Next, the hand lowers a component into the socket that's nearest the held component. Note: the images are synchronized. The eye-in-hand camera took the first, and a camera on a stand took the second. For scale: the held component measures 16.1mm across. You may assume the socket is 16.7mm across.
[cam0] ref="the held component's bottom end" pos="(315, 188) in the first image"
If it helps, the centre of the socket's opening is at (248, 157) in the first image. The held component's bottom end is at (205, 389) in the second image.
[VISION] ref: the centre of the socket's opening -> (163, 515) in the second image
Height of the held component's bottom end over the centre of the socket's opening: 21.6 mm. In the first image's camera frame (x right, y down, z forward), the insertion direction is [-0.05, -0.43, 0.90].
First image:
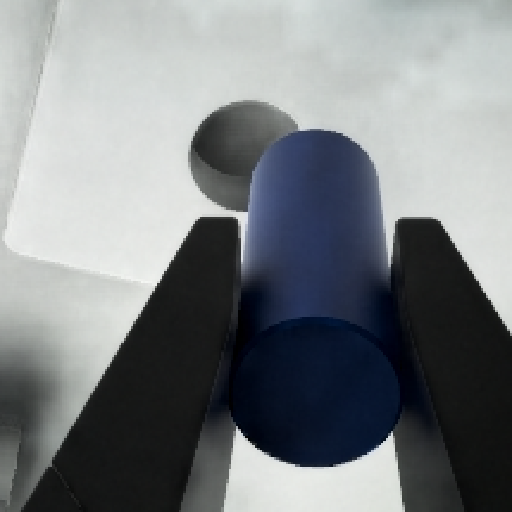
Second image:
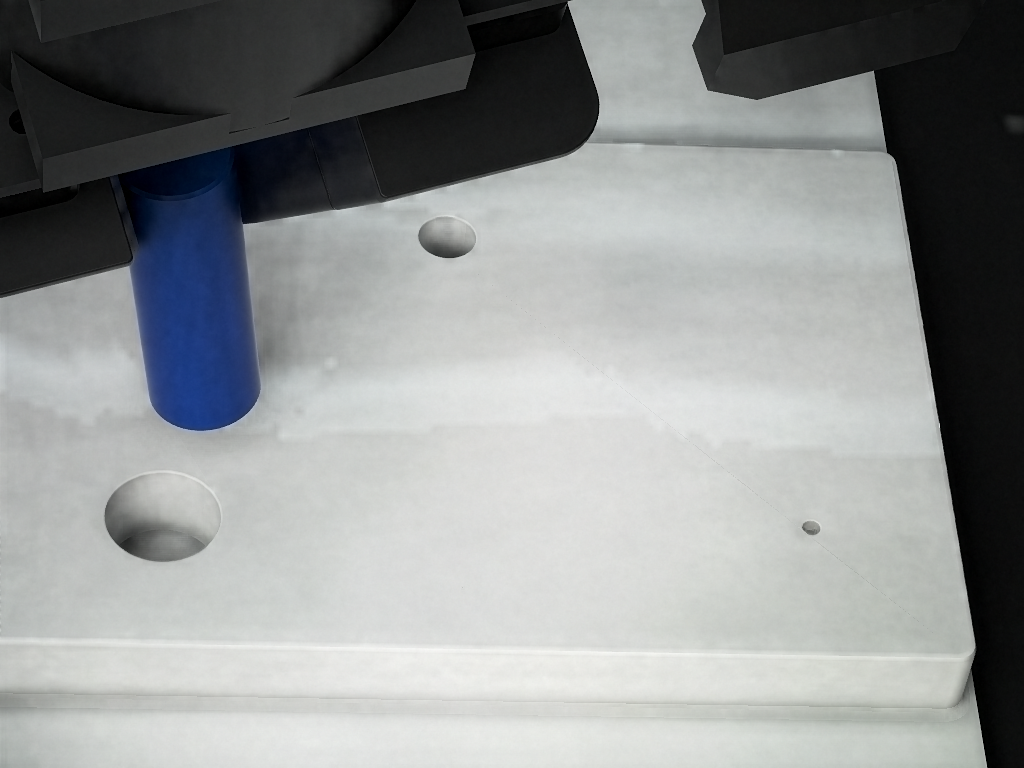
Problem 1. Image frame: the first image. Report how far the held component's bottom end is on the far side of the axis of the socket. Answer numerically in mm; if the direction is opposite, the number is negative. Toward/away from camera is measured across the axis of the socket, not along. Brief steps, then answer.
The first image: leading end at (315, 188), socket at (248, 157)
The second image: leading end at (205, 389), socket at (163, 515)
Let g be the gap along the axis, d the offset away from the first image's camera, and s the offset to the right in the first image
s ≈ 7.7 mm
In the first image it looks 5.2 mm out along the axis: 0.36 g + 0.93 d - 0.06 s = 5.2
In the second image it looks 18.2 mm out along the axis: 0.63 g - 0.68 d + 0.37 s = 18.2
Solving: g = 21.8 mm, d = -2.4 mm
Final answer: -2.4
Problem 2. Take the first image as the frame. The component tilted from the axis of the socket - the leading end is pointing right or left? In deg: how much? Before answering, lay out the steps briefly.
Leading end at (315, 188)
30 mm back along its center line: (315, 299)
If it were straight, that would be at (346, 298)
The difference has a component of 30.9 px left
At about 9.63 px/mm, that's 30.9 / 9.63 = 3.2 mm
Its tail end leans asin(3.2 / 30) = 6° that way, so its leading end points right
Final answer: Right, 6 deg
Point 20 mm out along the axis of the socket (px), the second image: (164, 426)
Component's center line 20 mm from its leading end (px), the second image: (192, 297)
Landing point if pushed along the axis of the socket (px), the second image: (202, 485)
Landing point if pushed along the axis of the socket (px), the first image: (298, 129)
